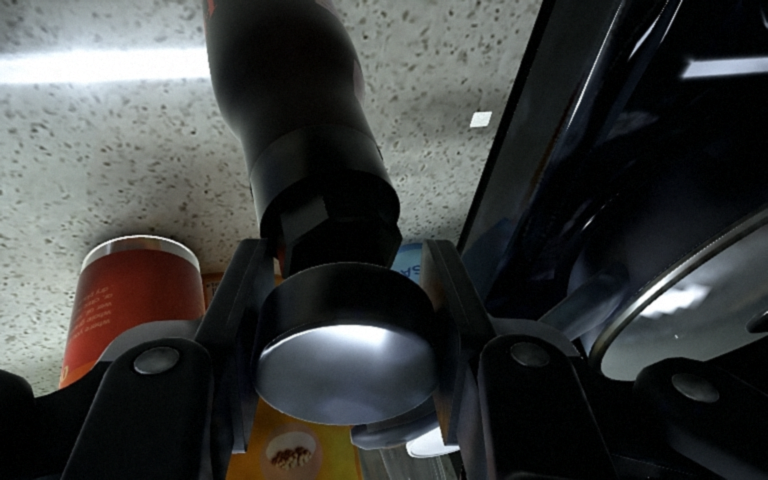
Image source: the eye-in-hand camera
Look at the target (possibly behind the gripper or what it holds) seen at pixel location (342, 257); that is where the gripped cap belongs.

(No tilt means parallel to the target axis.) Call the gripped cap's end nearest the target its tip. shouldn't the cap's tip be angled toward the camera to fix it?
yes
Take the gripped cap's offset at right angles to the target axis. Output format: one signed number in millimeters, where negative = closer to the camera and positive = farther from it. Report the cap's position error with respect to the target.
-3.1
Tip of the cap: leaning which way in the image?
Right
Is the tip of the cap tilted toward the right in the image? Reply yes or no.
yes
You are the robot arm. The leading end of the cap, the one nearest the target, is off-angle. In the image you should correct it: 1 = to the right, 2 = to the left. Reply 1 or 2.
2
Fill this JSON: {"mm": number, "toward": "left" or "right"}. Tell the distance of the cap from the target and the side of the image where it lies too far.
{"mm": 2.5, "toward": "left"}
